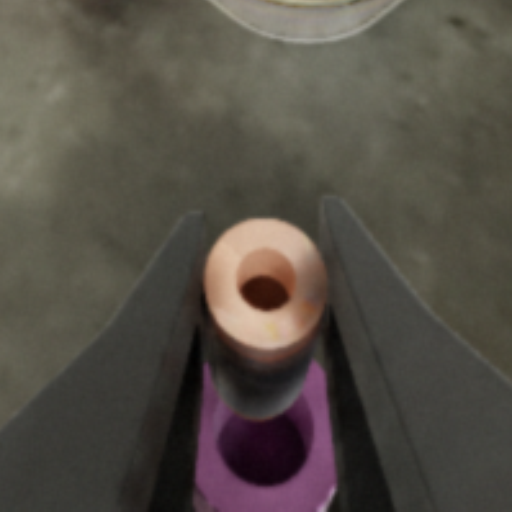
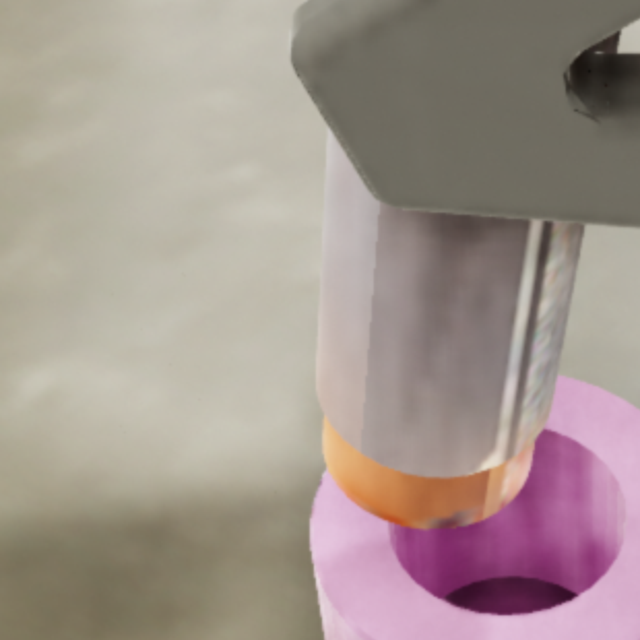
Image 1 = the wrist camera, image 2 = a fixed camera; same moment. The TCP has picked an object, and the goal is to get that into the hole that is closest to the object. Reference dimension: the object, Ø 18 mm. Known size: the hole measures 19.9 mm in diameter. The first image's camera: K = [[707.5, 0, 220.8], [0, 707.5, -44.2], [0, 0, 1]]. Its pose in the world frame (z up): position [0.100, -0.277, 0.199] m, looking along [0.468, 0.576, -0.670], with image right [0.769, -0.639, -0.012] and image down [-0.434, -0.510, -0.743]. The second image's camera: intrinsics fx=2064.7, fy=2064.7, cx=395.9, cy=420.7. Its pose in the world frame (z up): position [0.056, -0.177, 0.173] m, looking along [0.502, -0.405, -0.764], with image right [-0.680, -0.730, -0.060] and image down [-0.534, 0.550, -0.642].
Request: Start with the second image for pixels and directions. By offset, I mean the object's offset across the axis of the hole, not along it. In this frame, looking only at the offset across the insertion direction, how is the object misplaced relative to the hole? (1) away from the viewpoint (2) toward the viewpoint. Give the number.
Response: 2
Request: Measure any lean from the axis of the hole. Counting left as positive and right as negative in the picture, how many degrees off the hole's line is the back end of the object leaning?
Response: -7.0°
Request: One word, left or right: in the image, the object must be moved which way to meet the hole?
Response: right
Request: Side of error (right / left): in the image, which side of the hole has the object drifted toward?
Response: Left
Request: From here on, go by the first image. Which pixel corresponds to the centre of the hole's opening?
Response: (263, 425)
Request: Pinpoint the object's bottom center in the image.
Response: (256, 371)
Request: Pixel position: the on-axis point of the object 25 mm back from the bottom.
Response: (259, 339)
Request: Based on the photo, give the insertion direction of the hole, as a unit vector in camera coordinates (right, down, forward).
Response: [0.01, 0.74, 0.67]
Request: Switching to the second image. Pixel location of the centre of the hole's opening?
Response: (506, 516)
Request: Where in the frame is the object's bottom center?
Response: (427, 450)
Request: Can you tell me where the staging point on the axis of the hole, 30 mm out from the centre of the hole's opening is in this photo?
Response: (499, 263)
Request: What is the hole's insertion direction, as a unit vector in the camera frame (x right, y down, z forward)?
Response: [0.06, 0.64, 0.76]
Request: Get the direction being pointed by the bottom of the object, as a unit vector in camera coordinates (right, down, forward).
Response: [-0.06, 0.64, 0.76]
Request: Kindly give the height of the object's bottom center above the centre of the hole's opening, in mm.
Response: 11
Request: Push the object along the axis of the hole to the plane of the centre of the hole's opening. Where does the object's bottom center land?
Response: (433, 535)
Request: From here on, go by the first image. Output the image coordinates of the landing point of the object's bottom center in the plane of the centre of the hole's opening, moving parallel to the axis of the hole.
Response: (255, 390)
